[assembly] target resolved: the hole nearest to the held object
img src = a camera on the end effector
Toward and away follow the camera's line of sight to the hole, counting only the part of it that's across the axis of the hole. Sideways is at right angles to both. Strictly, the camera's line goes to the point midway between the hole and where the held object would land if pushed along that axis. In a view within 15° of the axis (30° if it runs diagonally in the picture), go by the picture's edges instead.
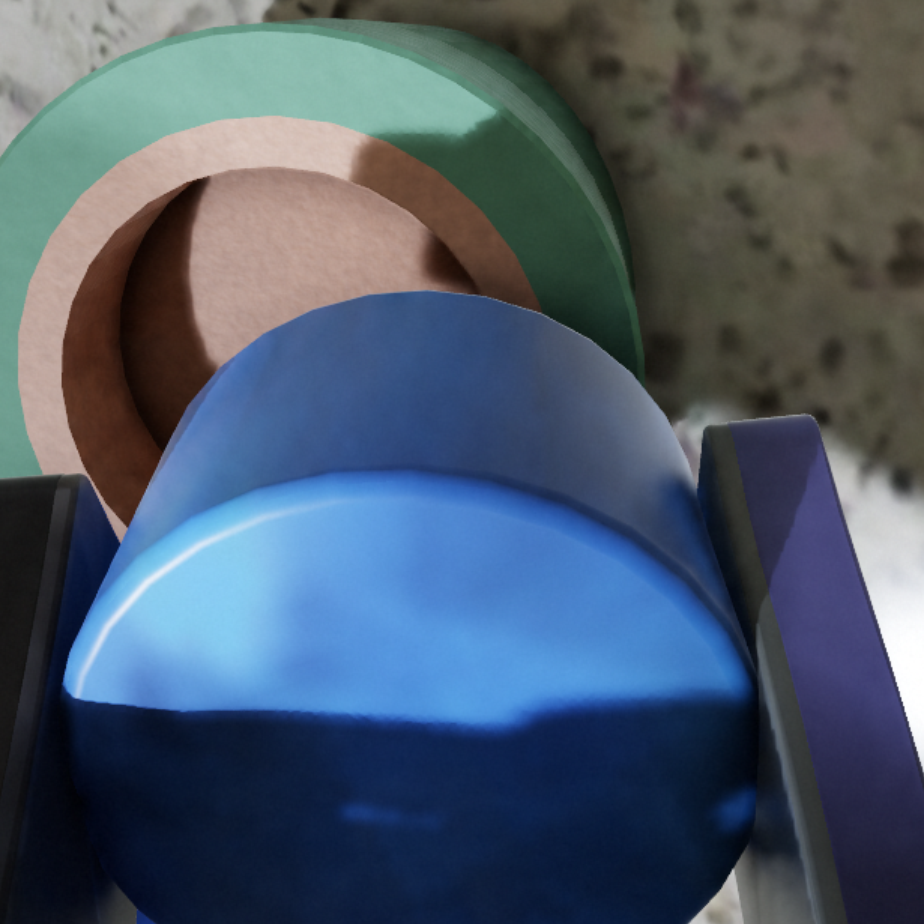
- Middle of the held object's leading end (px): (424, 534)
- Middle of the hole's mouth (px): (280, 397)
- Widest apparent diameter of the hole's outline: 458 px
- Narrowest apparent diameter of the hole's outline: 422 px
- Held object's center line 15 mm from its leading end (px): (417, 659)
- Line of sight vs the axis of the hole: 23°
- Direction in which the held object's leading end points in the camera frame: [0.05, -0.44, 0.90]
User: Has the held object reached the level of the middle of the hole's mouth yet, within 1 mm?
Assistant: No
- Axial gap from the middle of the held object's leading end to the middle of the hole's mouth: 20.0 mm
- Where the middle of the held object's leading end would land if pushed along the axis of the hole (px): (447, 443)
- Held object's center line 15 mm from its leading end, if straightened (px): (400, 630)
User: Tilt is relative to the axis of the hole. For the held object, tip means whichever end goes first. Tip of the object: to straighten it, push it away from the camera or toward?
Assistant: Away
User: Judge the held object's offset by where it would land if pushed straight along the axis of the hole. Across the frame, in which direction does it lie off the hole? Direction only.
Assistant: right
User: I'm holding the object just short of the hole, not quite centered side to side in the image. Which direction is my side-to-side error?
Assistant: Rightward.
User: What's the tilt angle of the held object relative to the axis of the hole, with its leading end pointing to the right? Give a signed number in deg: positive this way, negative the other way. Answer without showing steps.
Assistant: -7
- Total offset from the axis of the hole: 16.2 mm
